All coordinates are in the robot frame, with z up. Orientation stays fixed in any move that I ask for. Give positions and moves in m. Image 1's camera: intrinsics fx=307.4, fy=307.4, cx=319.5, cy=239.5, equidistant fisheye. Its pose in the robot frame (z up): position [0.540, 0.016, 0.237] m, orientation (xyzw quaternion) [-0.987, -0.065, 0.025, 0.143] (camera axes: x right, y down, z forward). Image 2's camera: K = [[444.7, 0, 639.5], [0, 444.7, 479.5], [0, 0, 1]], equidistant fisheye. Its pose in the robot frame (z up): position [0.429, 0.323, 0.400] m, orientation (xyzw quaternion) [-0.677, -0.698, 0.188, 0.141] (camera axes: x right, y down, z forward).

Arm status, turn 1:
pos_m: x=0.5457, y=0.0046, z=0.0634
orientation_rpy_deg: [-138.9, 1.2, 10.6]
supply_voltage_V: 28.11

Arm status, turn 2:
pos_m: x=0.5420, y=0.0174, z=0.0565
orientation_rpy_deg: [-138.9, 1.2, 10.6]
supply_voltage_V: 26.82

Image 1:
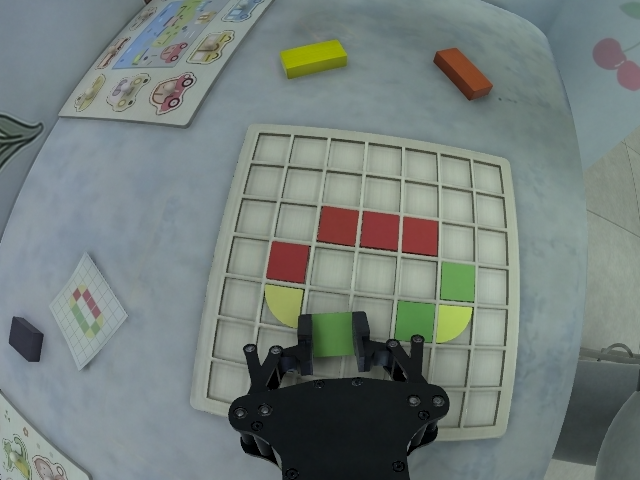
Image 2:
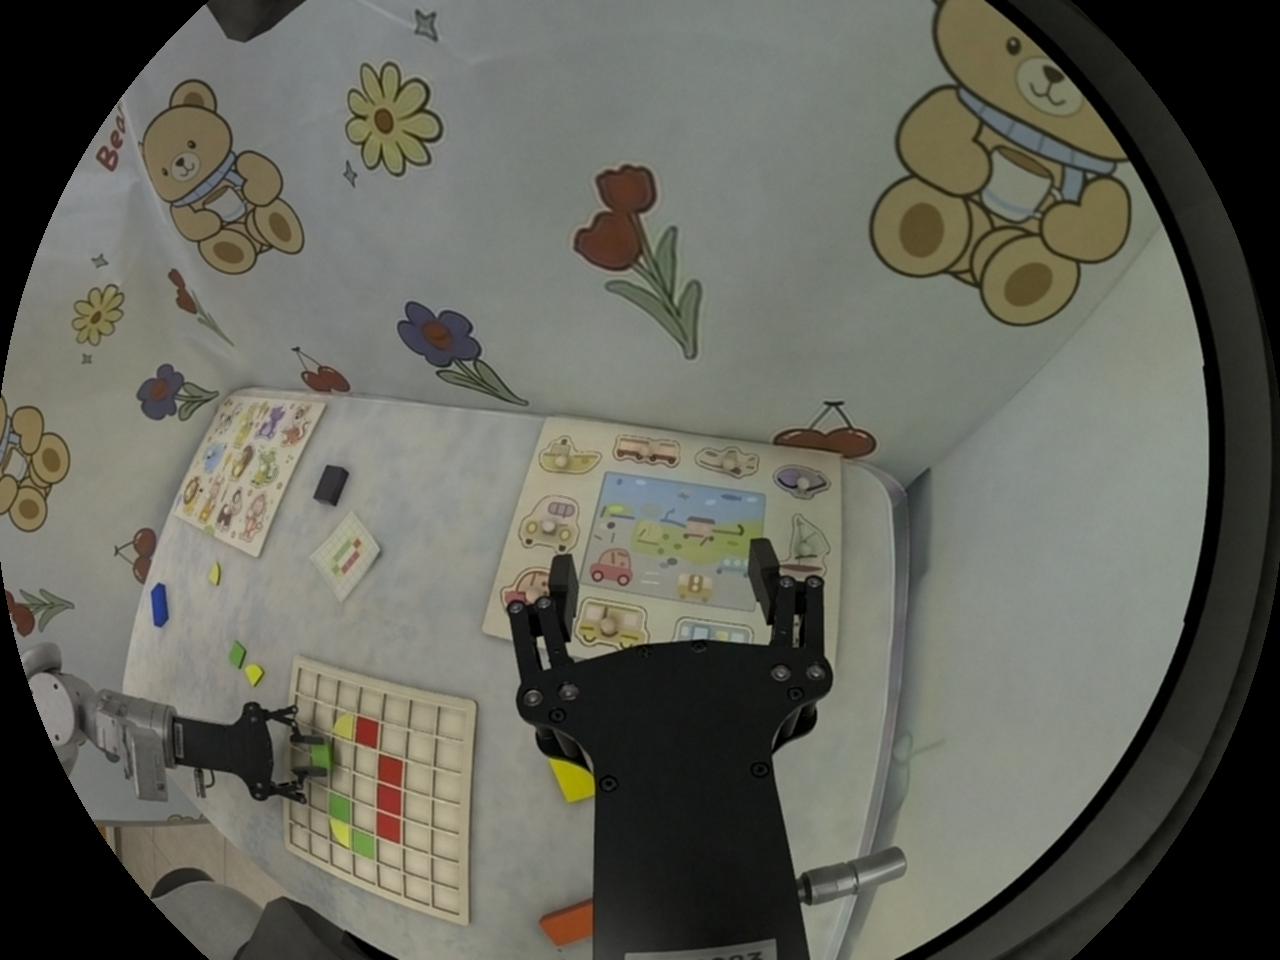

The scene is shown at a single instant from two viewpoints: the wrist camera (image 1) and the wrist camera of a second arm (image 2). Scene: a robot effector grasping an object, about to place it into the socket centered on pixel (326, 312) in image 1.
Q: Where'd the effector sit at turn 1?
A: x=0.5457, y=0.0046, z=0.0634

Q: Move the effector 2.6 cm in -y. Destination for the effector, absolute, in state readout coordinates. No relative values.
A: x=0.5420, y=-0.0086, z=0.0565
